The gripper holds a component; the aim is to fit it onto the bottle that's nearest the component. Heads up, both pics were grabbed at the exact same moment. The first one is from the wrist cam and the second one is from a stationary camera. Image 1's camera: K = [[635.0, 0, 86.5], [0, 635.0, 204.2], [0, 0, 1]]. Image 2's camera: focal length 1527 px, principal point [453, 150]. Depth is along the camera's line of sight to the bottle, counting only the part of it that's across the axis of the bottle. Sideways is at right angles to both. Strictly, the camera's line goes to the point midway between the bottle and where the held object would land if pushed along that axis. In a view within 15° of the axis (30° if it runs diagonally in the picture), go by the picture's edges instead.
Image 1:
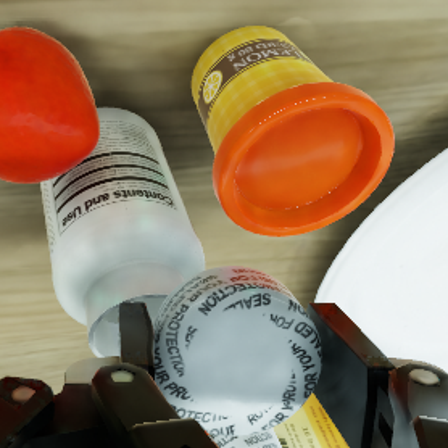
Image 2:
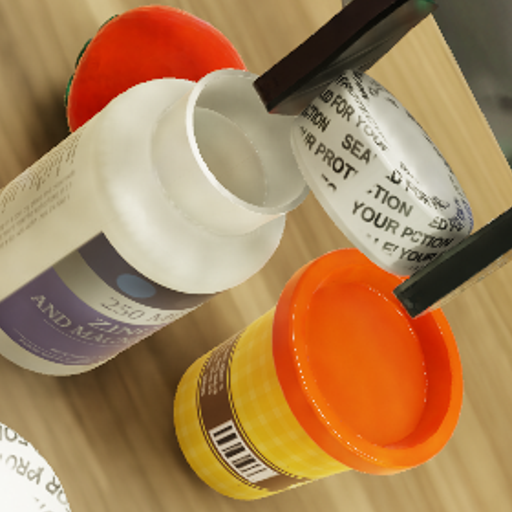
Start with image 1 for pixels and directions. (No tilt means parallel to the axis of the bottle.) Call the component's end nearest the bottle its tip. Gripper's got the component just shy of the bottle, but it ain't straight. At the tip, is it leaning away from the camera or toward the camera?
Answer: Away

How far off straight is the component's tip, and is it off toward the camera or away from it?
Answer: 27°, away from the camera

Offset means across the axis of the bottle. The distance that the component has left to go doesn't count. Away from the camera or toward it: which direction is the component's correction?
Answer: Away from the camera.

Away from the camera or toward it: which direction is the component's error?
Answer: Toward the camera.

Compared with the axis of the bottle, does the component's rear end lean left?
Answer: yes

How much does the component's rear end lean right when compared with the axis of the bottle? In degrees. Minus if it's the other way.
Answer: -2

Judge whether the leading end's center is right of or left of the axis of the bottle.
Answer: right

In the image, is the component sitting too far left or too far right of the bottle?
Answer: Right
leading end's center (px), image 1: [227, 332]
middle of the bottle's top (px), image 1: [144, 332]
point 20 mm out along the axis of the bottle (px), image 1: [161, 396]
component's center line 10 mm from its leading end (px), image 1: [234, 351]
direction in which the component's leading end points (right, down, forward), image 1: [0.04, -0.27, 0.96]
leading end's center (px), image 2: [350, 201]
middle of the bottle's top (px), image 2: [253, 140]
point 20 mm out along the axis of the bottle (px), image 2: [315, 98]
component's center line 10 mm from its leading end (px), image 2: [389, 171]
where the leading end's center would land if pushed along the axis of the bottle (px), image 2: [323, 218]
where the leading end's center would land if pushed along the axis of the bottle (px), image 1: [217, 306]
